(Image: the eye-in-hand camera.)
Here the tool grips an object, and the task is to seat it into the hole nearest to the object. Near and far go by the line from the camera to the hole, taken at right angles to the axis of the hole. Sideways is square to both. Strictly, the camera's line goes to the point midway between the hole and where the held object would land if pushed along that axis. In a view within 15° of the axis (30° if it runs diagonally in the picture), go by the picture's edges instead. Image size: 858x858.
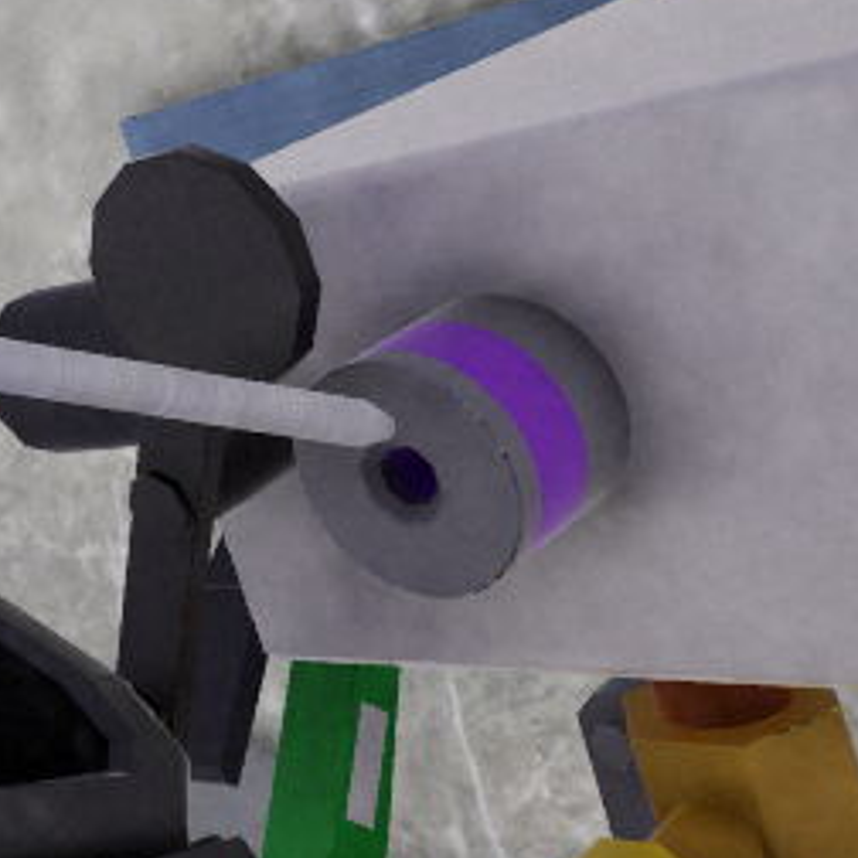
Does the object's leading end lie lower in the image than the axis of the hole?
no
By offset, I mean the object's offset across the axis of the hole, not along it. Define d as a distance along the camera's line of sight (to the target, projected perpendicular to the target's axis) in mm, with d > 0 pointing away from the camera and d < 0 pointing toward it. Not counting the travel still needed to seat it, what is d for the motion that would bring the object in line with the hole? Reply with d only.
8
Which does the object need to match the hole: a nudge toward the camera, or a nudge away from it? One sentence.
It needs a nudge away from the camera.
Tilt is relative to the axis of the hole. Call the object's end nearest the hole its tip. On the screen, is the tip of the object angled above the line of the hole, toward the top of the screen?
No
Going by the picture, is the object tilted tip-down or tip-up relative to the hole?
tip-down
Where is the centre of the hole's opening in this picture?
(401, 481)
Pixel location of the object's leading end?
(386, 427)
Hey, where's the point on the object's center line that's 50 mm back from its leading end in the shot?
(3, 365)
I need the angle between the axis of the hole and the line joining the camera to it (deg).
41.4 deg
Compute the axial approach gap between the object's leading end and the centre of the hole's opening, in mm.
5 mm
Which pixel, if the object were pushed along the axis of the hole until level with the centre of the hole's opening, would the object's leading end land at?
(414, 410)
